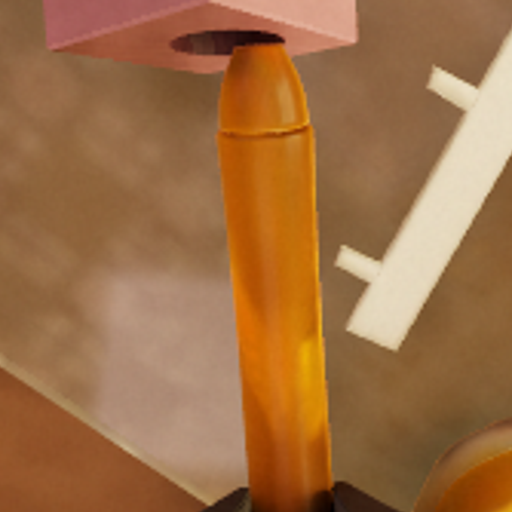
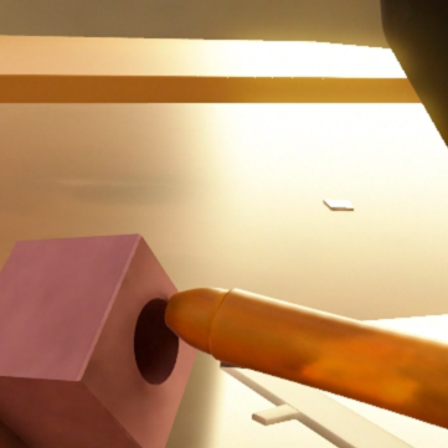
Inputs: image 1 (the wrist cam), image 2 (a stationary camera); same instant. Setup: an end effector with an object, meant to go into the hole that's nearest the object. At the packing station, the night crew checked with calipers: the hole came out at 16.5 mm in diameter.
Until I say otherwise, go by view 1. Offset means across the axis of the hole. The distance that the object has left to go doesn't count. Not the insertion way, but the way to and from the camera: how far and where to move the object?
5.3 mm farther from the camera
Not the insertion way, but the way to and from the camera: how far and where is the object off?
5.3 mm too close to the camera
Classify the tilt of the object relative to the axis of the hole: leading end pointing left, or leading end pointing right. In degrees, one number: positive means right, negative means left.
-1
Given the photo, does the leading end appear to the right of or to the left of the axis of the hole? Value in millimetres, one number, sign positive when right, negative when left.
4.2
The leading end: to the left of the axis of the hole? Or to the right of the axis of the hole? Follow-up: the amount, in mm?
right, 4.2 mm
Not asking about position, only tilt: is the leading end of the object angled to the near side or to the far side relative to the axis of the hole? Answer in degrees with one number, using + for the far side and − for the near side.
-14
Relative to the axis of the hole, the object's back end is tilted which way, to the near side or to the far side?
far side
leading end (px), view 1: (258, 45)
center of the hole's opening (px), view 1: (227, 44)
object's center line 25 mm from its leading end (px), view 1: (271, 220)
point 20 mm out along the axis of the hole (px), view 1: (236, 183)
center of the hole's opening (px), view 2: (157, 341)
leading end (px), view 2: (172, 309)
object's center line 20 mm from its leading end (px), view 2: (269, 336)
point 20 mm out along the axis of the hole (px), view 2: (254, 344)
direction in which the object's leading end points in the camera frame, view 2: [-0.85, -0.23, 0.47]
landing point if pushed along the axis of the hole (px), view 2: (165, 309)
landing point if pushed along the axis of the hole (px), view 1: (257, 33)
